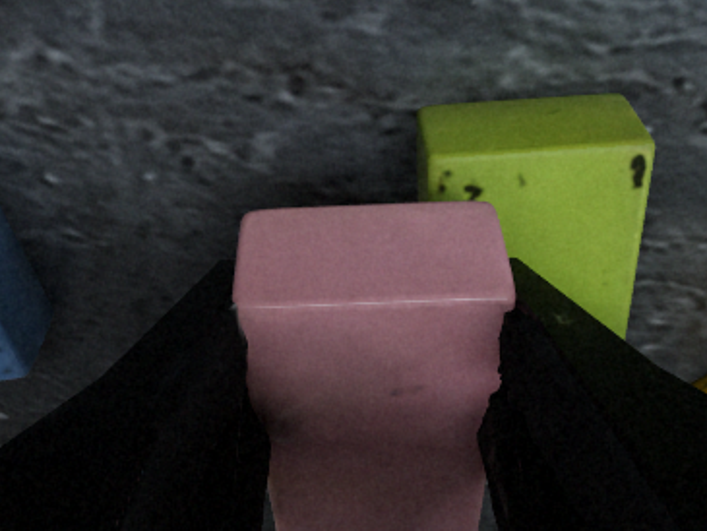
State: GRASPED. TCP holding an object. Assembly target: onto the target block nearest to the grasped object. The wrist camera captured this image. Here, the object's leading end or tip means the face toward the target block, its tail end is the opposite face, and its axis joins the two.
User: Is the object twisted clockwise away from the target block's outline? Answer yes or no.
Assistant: Yes
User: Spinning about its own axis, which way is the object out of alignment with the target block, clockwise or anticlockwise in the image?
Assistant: It's out clockwise.
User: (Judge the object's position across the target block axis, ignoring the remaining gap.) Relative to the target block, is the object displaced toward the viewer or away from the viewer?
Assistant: Toward the viewer
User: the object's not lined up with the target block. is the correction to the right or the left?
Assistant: to the right
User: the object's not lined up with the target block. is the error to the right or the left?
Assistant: to the left
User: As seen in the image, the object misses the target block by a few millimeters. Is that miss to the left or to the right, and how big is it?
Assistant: To the left, 23.3 mm
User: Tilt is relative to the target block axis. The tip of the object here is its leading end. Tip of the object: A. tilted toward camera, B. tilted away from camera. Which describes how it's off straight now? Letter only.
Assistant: A
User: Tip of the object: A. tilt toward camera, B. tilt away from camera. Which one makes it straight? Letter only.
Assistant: B
